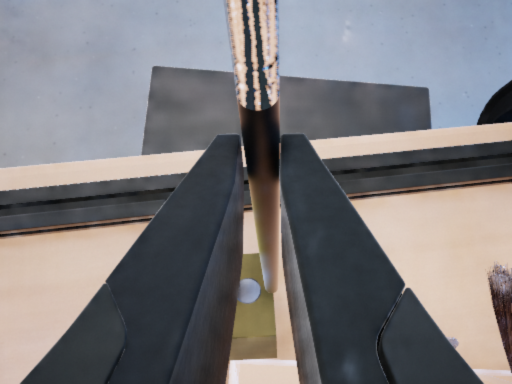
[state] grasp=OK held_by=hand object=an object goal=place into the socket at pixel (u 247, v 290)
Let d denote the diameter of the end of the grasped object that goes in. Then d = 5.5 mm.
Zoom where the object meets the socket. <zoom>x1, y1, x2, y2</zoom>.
<zoom>200, 210, 310, 320</zoom>
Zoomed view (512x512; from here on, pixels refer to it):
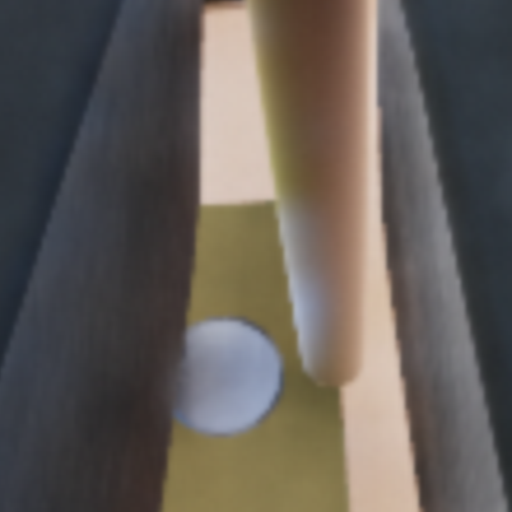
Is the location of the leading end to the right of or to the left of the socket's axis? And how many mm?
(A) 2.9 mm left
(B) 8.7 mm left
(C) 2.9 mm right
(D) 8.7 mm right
D
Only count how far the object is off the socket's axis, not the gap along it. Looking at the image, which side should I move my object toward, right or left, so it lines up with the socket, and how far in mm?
Left, 8.7 mm
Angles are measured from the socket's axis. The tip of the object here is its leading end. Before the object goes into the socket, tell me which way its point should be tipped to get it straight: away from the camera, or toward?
Toward
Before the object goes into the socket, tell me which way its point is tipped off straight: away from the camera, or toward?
Away
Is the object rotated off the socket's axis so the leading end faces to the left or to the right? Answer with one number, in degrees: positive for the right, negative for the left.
1
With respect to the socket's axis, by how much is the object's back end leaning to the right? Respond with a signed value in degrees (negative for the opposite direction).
-1
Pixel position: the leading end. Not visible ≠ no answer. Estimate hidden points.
[334, 360]
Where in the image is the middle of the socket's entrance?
[222, 375]
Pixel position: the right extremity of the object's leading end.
[365, 355]
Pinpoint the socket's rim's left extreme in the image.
[166, 382]
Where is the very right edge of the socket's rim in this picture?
[279, 367]
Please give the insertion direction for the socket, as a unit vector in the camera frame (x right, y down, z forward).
[0.05, 0.52, 0.85]
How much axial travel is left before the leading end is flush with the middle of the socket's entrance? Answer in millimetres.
2.1 mm
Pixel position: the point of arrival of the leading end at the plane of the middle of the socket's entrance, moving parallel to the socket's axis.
[334, 368]
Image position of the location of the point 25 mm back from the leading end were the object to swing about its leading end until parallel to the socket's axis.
[327, 236]
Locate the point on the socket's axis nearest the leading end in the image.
[220, 366]
